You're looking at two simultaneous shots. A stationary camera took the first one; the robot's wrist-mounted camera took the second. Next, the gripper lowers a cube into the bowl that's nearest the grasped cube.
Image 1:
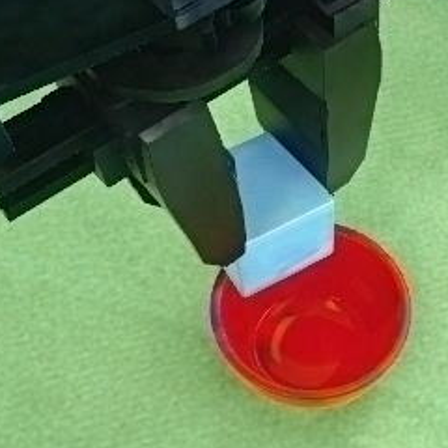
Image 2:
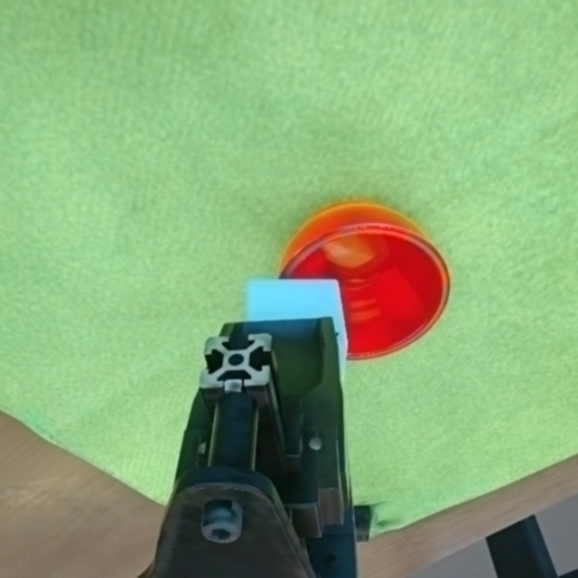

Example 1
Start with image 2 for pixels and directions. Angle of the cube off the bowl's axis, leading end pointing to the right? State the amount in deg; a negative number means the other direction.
1

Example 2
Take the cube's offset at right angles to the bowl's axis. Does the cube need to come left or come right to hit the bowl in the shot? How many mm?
Right, 19.3 mm

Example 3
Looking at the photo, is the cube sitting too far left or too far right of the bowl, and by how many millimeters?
Too far left, 19.3 mm
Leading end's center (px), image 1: (264, 239)
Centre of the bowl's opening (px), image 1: (312, 305)
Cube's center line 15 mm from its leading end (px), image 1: (260, 205)
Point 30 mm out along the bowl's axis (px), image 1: (313, 241)
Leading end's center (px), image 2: (290, 312)
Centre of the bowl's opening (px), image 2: (362, 299)
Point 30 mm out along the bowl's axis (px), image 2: (380, 384)
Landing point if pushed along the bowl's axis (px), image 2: (289, 304)
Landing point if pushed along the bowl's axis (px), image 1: (265, 246)
